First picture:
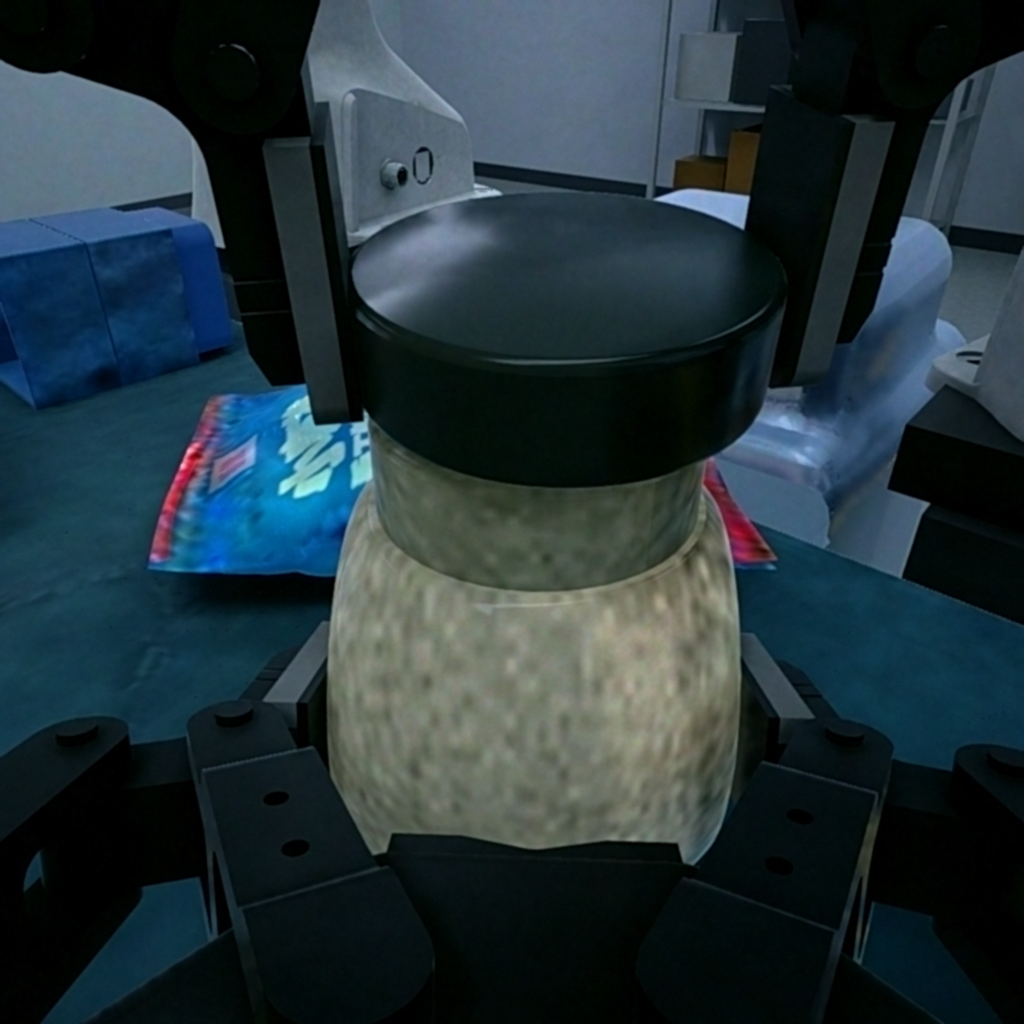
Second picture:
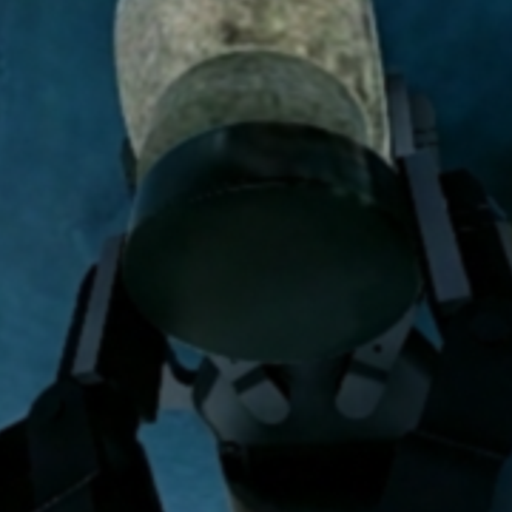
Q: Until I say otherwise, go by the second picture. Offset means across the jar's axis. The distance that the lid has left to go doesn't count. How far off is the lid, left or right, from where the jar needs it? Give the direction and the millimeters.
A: 3.8 mm right

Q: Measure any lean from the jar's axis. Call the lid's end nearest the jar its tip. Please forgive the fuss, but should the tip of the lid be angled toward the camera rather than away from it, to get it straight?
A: No

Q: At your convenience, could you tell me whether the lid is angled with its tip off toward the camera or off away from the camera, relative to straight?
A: Toward

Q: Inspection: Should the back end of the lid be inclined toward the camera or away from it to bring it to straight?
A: The back end should be inclined 6.5° toward the camera.

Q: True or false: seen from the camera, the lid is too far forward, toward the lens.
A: False

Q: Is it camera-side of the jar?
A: No.
